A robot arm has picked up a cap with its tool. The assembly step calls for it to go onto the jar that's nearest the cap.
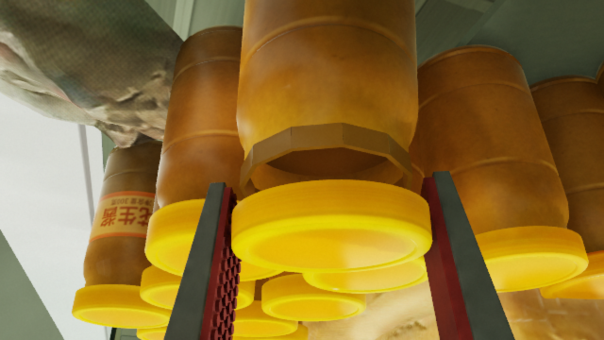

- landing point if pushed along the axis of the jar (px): (328, 198)
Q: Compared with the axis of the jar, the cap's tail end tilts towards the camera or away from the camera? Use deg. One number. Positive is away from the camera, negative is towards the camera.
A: 6
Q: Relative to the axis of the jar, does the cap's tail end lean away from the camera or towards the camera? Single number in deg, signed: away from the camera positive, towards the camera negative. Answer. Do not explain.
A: 6
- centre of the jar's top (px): (326, 192)
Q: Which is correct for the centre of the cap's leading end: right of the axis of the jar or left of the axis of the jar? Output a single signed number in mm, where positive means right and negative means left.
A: 0.7
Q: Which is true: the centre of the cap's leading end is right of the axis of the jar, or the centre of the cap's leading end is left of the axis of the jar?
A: right
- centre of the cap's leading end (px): (329, 218)
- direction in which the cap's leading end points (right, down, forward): [-0.01, -0.91, 0.42]
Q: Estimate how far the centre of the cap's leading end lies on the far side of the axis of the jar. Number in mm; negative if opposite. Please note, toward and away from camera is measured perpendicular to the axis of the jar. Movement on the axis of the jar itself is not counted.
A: 4.1
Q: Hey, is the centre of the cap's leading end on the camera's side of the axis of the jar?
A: no
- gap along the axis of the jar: 6.9 mm
